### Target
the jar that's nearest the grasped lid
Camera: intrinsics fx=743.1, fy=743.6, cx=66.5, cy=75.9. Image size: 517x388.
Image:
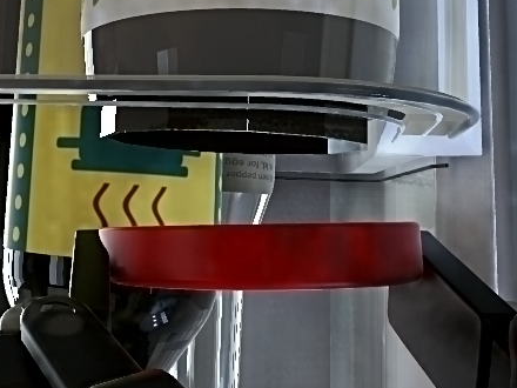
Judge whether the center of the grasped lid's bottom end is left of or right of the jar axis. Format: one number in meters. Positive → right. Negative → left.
0.0047
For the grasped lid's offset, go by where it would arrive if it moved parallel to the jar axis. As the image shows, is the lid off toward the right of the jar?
Yes
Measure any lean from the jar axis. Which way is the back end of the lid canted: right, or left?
It's canted right.
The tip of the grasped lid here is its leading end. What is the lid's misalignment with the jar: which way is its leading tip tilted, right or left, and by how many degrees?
Left, 5 degrees
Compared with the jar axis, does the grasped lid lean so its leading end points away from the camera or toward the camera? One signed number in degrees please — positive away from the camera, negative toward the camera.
1
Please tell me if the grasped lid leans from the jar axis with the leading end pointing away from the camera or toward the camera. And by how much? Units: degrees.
1° away
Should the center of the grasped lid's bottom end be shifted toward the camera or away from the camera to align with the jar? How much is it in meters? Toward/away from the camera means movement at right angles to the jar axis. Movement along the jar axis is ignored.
Unclear from this view: somewhere between 0.0000 m and 0.0120 m away. A closer look or another angle would help.
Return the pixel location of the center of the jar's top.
[231, 145]
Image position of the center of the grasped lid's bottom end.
[251, 224]
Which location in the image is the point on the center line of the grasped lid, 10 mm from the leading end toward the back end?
[254, 273]
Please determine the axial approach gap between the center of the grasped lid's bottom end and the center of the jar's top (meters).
0.0168
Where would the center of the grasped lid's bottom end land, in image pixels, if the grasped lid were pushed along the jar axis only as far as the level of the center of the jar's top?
[253, 144]
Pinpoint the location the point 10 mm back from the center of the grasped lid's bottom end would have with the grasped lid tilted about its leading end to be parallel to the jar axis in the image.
[249, 273]
